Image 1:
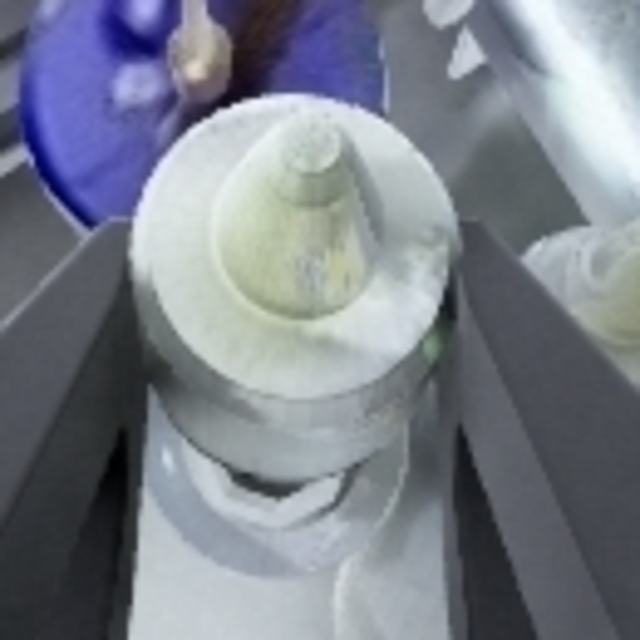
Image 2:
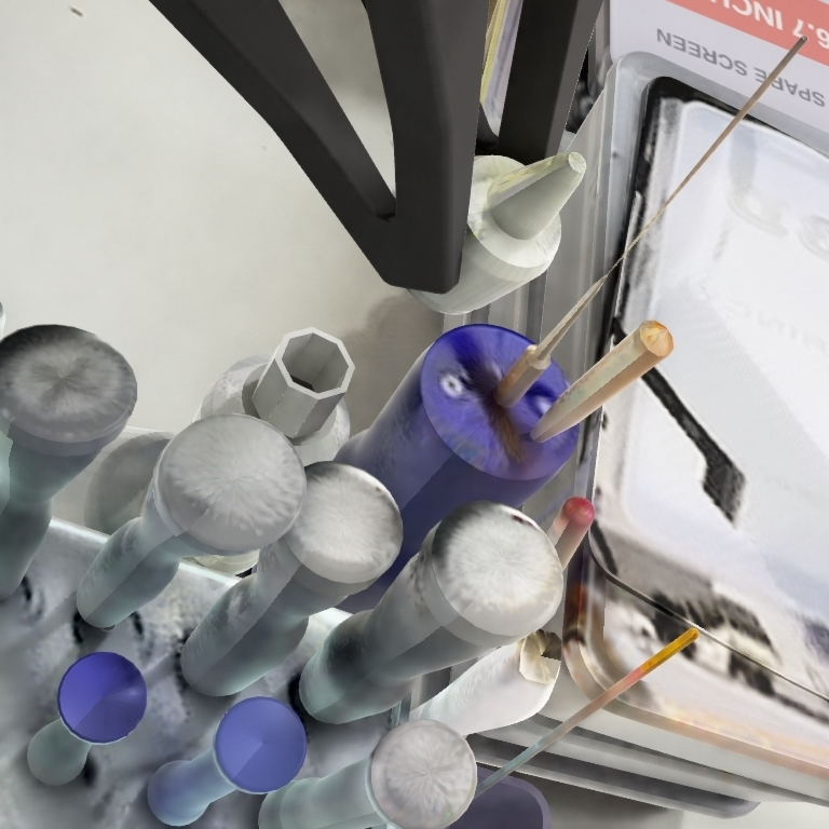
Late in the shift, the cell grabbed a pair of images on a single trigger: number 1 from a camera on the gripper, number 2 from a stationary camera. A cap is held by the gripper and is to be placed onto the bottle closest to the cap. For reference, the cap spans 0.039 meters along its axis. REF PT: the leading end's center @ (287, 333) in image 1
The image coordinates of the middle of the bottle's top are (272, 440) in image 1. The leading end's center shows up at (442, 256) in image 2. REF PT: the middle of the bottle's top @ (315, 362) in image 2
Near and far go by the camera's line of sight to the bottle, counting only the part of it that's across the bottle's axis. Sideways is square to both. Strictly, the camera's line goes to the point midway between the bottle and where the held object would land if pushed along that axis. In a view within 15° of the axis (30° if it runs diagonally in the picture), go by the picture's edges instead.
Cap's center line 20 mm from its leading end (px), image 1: (291, 247)
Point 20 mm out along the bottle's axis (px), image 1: (268, 450)
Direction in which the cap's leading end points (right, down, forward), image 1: [-0.06, 0.51, 0.86]
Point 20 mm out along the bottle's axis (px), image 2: (346, 313)
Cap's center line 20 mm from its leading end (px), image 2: (508, 212)
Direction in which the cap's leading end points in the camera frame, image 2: [-0.53, 0.26, 0.81]
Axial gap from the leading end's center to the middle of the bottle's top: 54 mm
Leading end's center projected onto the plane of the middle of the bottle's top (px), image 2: (341, 401)
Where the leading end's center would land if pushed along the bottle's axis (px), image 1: (292, 343)
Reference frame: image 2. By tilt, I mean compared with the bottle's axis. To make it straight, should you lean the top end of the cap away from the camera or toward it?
away
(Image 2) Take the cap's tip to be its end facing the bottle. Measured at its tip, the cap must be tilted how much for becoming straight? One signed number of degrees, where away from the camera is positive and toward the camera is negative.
-5°
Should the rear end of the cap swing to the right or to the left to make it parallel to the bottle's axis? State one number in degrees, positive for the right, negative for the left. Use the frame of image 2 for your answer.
-14
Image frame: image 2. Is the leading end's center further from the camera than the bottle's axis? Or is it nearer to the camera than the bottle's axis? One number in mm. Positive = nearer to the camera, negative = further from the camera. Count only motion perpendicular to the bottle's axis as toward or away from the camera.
5
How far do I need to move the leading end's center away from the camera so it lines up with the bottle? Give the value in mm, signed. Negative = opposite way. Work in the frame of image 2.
5
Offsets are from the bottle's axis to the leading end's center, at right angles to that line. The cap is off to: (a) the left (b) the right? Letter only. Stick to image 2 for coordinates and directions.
b
